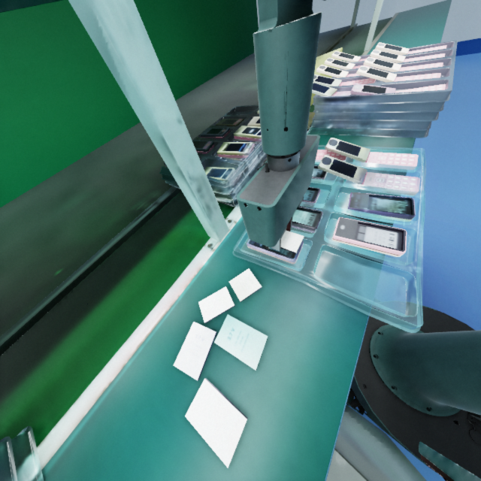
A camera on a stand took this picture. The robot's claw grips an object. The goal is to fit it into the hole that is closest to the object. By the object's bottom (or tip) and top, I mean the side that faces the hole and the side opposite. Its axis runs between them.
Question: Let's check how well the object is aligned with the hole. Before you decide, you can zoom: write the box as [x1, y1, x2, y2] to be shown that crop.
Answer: [230, 180, 330, 280]
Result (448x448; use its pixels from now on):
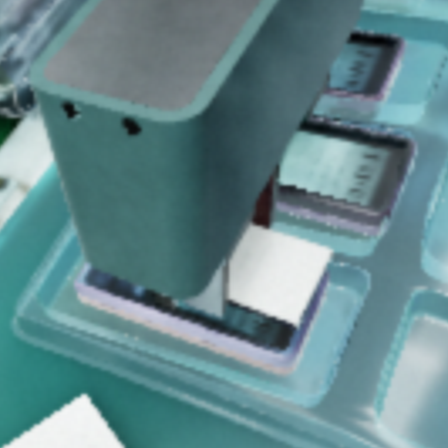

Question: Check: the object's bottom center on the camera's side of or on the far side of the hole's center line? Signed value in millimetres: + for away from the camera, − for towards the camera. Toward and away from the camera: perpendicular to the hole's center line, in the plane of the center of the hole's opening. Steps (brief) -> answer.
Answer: Bottom at [239, 265], hole at [227, 285]
Gap along the axis ≈ 8.7 mm
Pushed straight in, it lands at [239, 276]
Its miss has a component of 8.3 px away from the camera
Scale that way ≈ 1.85 px/mm
Offset = 8.3 / 1.85 = 4.5 mm
Answer: 4.5

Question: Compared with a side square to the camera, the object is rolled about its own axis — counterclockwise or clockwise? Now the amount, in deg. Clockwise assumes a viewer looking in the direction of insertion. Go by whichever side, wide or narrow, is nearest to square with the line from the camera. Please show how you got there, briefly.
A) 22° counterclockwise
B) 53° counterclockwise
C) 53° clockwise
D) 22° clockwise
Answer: Across its bottom, its midline runs from [170, 241] to [314, 292]
Square to the camera, that would run from [163, 263] to [319, 268]
So it's rolled about 22° clockwise
Answer: D

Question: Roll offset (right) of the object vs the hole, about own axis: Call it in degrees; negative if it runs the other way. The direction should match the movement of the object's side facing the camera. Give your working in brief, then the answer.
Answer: Across its bottom, its midline runs from [170, 241] to [314, 292]
Matched to the hole, that would run from [169, 243] to [315, 289]
So it's rolled about 2° left
Answer: -2
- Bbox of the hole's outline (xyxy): [137, 227, 321, 351]
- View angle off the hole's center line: 32°
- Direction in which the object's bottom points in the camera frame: [0.20, 0.58, 0.79]
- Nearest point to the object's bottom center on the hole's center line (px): [227, 274]
